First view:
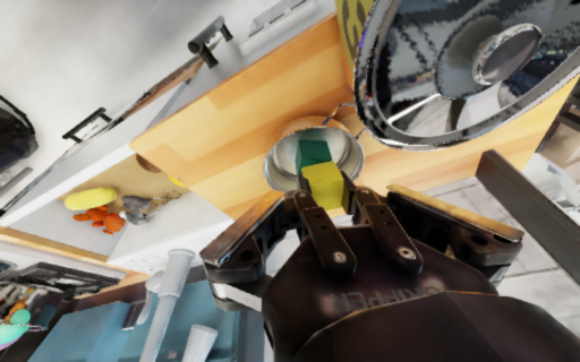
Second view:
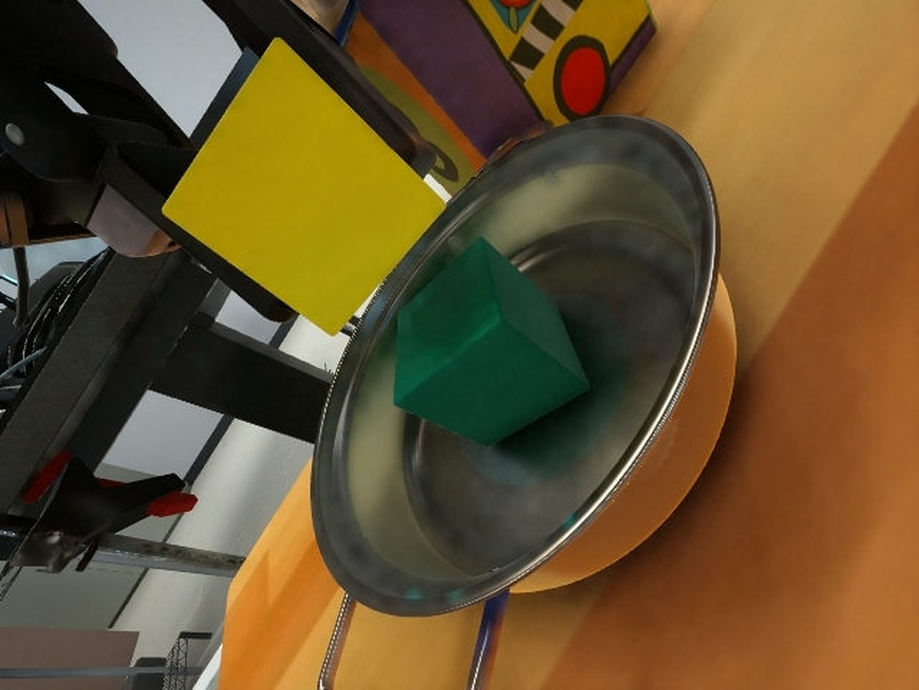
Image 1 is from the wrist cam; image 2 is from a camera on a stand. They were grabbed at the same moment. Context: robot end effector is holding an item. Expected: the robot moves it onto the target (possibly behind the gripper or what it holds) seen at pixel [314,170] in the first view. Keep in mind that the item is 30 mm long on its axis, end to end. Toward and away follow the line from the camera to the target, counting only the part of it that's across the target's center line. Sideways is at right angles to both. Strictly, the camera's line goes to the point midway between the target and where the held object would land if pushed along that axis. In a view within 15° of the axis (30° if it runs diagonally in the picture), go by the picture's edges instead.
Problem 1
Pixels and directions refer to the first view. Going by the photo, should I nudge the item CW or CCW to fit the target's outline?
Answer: Nudge it 17.5° CW.
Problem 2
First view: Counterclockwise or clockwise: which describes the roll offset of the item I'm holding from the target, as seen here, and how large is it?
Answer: Counterclockwise, 17.5°.
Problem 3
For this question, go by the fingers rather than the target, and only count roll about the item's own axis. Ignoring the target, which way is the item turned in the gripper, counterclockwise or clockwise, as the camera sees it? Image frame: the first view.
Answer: It's turned counterclockwise in the gripper.
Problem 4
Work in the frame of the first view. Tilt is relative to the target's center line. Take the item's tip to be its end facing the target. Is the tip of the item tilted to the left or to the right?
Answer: The tip is tilted to the left.
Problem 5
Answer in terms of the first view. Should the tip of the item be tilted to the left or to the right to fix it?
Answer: The tip should be tilted to the right.
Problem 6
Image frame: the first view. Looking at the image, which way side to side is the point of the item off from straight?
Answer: Left
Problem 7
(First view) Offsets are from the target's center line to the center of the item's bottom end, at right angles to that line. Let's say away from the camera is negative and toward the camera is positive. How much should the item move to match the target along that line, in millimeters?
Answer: -3 mm
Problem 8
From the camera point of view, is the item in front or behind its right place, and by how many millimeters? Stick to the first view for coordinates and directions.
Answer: In front, 3 mm
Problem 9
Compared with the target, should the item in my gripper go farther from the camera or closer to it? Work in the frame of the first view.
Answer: It should go farther from the camera.
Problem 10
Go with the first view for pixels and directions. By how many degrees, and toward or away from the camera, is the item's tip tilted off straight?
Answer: 13.2 degrees, away from the camera.
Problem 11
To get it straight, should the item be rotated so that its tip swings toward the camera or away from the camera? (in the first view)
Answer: Toward the camera
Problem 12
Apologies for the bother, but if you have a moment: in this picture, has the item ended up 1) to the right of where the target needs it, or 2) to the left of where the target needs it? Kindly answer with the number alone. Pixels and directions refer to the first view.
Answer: 1
